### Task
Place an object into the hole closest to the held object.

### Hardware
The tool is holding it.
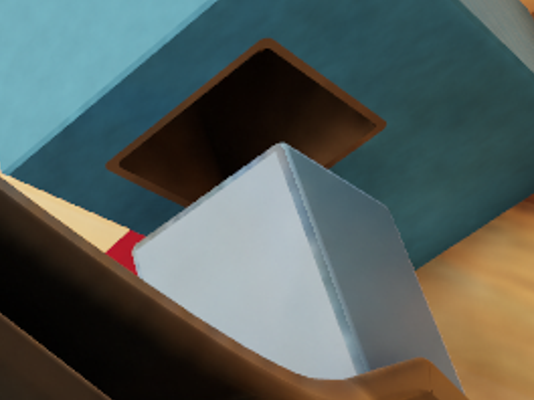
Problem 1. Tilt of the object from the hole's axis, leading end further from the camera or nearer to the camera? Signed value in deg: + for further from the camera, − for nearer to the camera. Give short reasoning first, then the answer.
Leading end at (262, 224)
20 mm back along its center line: (302, 342)
If it were straight, that would be at (305, 341)
The difference has a component of 0.6 px further from the camera
At about 3.39 px/mm, that's 0.6 / 3.39 = 0.2 mm
Its back end leans asin(0.2 / 20) = 1° that way, so its leading end points nearer to the camera
Final answer: -1
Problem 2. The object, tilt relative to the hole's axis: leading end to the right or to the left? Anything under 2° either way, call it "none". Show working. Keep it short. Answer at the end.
Leading end at (262, 224)
20 mm back along its center line: (302, 342)
If it were straight, that would be at (305, 341)
The difference has a component of 3.2 px to the left
At about 7.44 px/mm, that's 3.2 / 7.44 = 0.4 mm
Its back end leans asin(0.4 / 20) = 1° that way, so its leading end points to the right
Final answer: none
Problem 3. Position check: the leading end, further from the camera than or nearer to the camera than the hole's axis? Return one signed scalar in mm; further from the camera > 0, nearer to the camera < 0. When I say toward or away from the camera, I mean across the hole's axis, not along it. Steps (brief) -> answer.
Leading end at (262, 224), hole at (251, 144)
Gap along the axis ≈ 12.5 mm
Pushed straight in, it lands at (238, 158)
Its miss has a component of 7.8 px further from the camera
Scale that way ≈ 4.09 px/mm
Offset = 7.8 / 4.09 = 1.9 mm
Final answer: 1.9
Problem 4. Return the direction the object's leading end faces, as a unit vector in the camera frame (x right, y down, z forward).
[-0.28, -0.82, 0.49]
